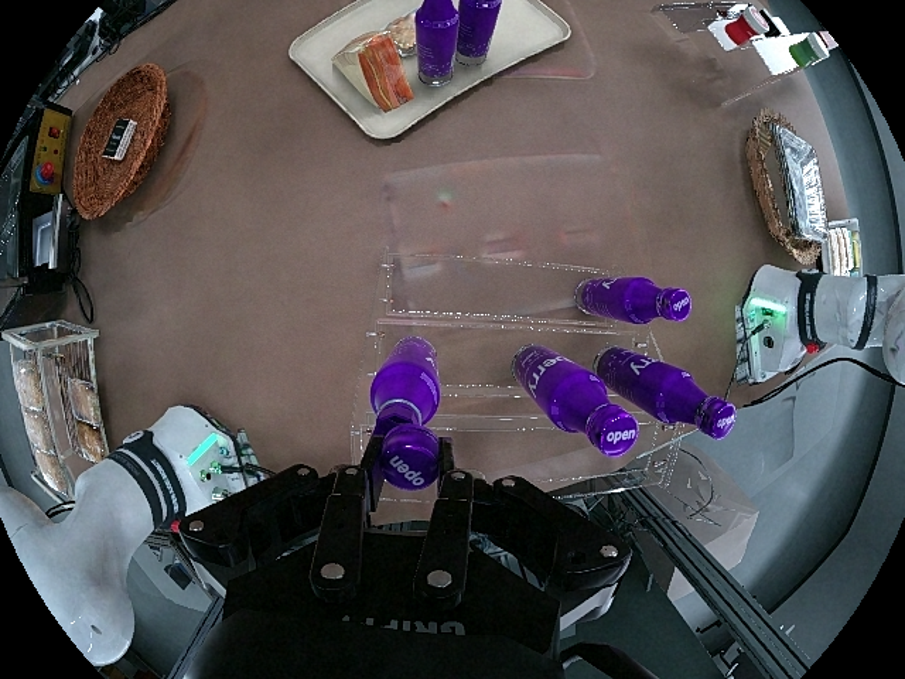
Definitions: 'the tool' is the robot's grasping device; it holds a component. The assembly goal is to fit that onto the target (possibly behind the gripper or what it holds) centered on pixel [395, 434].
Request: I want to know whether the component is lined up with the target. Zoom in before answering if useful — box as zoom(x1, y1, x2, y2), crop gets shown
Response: zoom(340, 360, 490, 510)
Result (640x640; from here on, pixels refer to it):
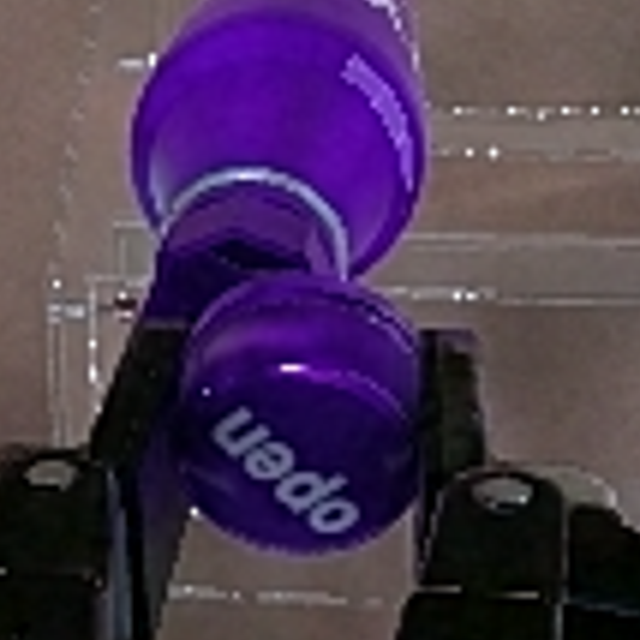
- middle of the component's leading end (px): [306, 375]
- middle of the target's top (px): [237, 317]
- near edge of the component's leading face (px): [326, 274]
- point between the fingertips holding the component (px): [307, 403]
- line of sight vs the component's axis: 36 deg
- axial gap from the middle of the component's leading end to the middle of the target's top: 7.7 mm
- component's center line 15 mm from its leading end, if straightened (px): [299, 438]
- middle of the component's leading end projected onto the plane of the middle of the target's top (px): [310, 347]

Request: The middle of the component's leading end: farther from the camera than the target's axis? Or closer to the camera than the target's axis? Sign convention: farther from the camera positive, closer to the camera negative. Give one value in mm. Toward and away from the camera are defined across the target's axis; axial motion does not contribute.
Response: +2.2

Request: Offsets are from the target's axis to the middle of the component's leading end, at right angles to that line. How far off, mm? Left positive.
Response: -9.4 mm

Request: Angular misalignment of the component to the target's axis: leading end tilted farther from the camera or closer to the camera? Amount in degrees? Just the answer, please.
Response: closer, 8 deg
